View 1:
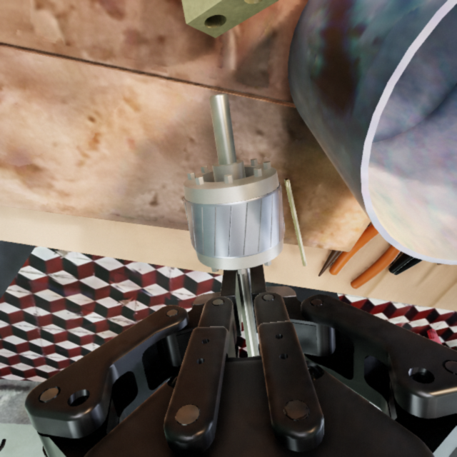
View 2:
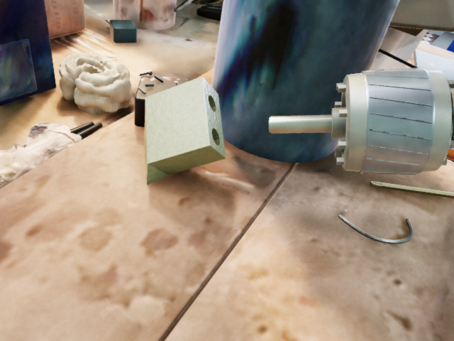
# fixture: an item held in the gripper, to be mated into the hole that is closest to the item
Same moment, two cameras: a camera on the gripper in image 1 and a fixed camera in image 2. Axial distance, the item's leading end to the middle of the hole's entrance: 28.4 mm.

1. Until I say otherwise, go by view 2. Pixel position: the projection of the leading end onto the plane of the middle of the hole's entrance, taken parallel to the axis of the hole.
(214, 141)
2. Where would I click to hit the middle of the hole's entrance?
(216, 136)
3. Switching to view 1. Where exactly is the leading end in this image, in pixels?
(218, 94)
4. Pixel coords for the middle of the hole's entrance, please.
(215, 21)
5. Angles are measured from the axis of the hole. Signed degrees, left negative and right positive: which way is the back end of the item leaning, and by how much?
-2.7°
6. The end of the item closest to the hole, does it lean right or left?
It leans right.
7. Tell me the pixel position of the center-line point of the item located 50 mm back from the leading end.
(234, 209)
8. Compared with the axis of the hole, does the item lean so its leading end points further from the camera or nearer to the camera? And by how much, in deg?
Nearer, 16.1°
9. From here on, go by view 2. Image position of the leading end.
(269, 124)
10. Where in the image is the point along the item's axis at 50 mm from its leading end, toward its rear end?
(384, 122)
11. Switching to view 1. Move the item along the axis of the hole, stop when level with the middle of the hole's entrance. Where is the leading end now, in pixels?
(205, 23)
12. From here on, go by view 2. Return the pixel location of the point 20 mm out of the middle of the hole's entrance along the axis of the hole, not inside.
(253, 125)
